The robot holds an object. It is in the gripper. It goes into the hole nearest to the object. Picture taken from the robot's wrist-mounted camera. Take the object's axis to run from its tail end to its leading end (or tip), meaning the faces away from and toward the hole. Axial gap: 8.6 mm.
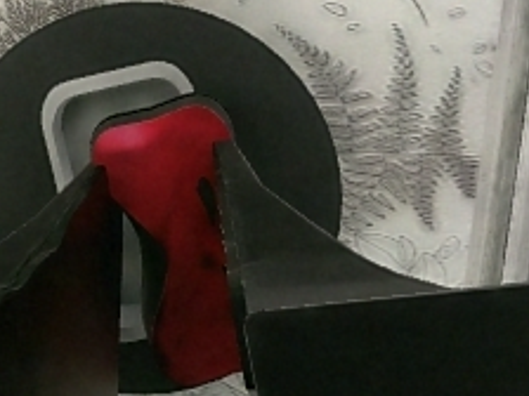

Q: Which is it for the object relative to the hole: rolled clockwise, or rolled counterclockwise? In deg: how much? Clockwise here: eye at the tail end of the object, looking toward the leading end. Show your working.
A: Across its leading end, its midline runs from (118, 240) to (253, 203)
Matched to the hole, that would run from (117, 236) to (253, 207)
So it's rolled about 3° counterclockwise
So: Counterclockwise, 3°
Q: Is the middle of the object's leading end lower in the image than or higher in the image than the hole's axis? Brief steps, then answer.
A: Leading end at (185, 222), hole at (139, 205)
Gap along the axis ≈ 8.6 mm
Pushed straight in, it lands at (183, 214)
Its miss has a component of 8.9 px down in the image
Scale that way ≈ 3.09 px/mm
Offset = 8.9 / 3.09 = 2.9 mm
So: Lower
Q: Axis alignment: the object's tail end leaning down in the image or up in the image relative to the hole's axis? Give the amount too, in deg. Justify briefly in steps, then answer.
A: Leading end at (185, 222)
20 mm back along its center line: (189, 250)
If it were straight, that would be at (190, 243)
The difference has a component of 6.8 px down in the image
At about 3.68 px/mm, that's 6.8 / 3.68 = 1.8 mm
Its tail end leans asin(1.8 / 20) = 5° that way, so its leading end points up in the image
So: Down, 5°
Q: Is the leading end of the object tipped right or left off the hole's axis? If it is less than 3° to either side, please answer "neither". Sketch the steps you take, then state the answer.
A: Leading end at (185, 222)
20 mm back along its center line: (189, 250)
If it were straight, that would be at (190, 243)
The difference has a component of 0.4 px left
At about 3.8 px/mm, that's 0.4 / 3.8 = 0.1 mm
Its tail end leans asin(0.1 / 20) = 0° that way
So: neither
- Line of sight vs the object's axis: 22°
